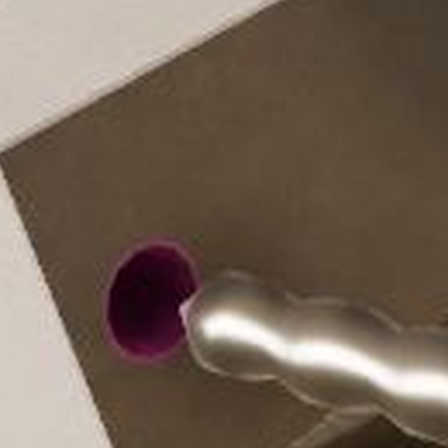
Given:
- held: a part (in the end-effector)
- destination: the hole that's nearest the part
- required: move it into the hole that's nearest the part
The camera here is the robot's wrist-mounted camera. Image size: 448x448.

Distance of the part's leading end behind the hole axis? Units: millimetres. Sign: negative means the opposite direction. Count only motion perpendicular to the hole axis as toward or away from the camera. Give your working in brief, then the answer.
Leading end at [179, 307], hole at [153, 302]
Gap along the axis ≈ 7.1 mm
Pushed straight in, it lands at [132, 295]
Its miss has a component of 22.4 px toward the viewer
Scale that way ≈ 7.49 px/mm
Offset = 22.4 / 7.49 = 3.0 mm
Final answer: -3.0
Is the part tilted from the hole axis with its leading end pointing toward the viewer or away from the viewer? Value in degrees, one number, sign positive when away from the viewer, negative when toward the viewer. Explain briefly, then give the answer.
Leading end at [179, 307]
20 mm back along its center line: [339, 354]
If it were straight, that would be at [327, 347]
The difference has a component of 14.4 px away from the viewer
At about 7.12 px/mm, that's 14.4 / 7.12 = 2.0 mm
Its tail end leans asin(2.0 / 20) = 6° that way, so its leading end points toward the viewer
Final answer: -6
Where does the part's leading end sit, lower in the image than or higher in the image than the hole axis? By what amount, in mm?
0.1 mm higher
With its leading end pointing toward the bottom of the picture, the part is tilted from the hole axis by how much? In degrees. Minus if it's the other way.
-1
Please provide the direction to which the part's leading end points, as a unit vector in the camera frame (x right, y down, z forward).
[-0.84, -0.25, 0.48]
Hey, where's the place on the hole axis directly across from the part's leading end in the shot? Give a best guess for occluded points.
[200, 314]
